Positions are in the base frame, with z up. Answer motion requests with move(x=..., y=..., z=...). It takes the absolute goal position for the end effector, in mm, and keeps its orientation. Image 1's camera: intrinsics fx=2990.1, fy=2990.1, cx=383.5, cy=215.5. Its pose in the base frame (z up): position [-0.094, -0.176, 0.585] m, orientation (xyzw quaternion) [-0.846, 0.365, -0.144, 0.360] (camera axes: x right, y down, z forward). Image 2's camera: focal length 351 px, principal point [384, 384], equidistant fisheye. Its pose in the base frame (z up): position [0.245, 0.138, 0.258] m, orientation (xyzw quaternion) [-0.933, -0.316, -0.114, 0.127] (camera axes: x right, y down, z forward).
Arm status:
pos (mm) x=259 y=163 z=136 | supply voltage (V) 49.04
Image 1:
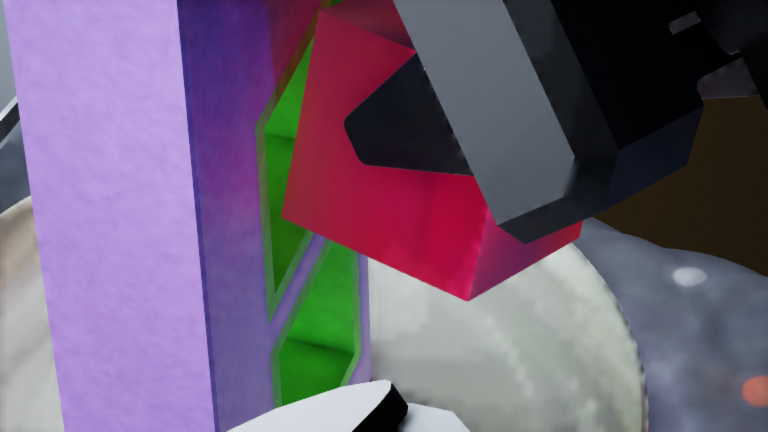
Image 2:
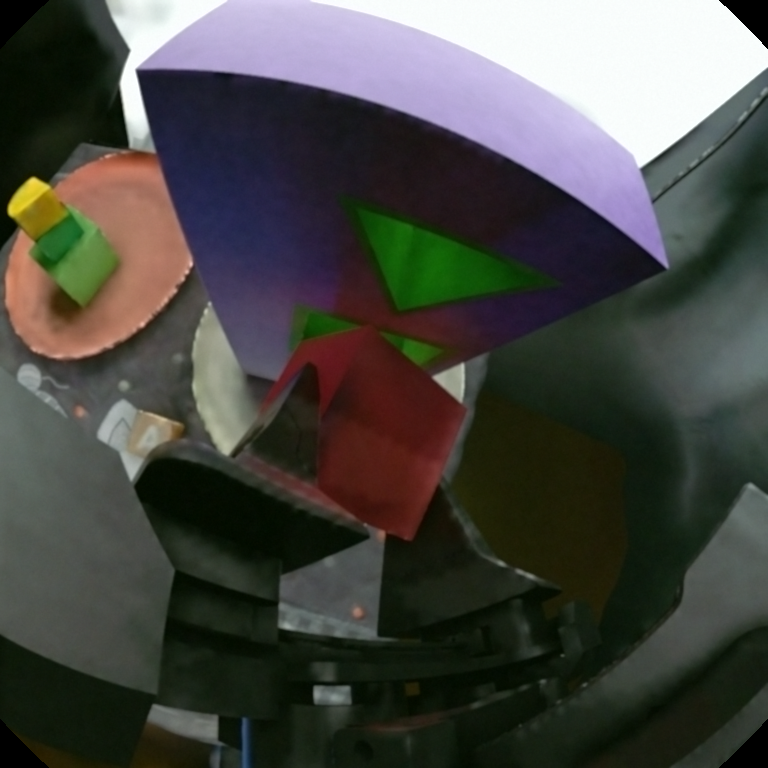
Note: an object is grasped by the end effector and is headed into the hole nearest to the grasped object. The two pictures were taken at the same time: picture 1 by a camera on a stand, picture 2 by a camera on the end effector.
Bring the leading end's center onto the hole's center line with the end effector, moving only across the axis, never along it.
move(x=254, y=161, z=122)
